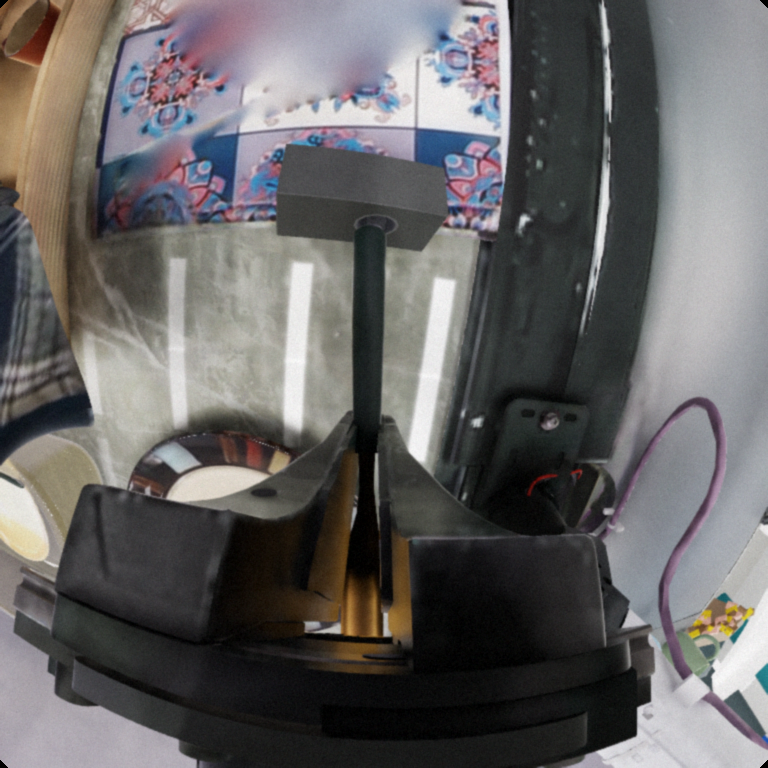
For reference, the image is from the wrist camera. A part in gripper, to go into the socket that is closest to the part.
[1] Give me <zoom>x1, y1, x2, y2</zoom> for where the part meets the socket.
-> <zoom>300, 140, 470, 310</zoom>
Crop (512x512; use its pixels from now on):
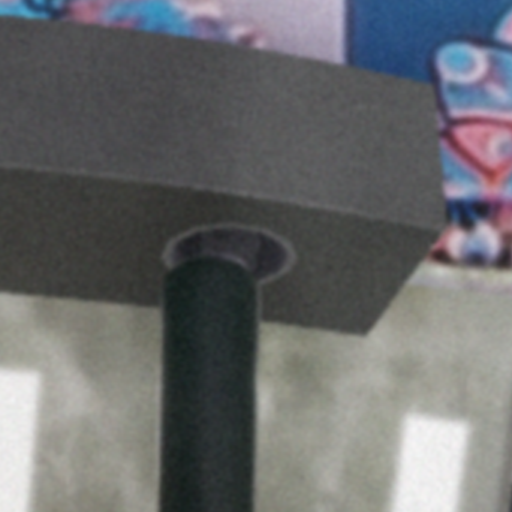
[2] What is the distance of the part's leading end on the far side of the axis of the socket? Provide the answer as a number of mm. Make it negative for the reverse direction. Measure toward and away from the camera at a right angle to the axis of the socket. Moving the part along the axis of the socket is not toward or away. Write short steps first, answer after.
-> Leading end at (211, 264), socket at (229, 256)
Gap along the axis ≈ 8.5 mm
Pushed straight in, it lands at (212, 215)
Its miss has a component of 40.9 px to the near side
Scale that way ≈ 3.81 px/mm
Offset = 40.9 / 3.81 = 10.7 mm
=> -10.7
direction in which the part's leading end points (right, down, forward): [0.01, -0.99, 0.16]
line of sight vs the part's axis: 56 degrees
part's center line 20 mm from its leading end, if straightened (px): (207, 392)
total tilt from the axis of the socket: 0 degrees
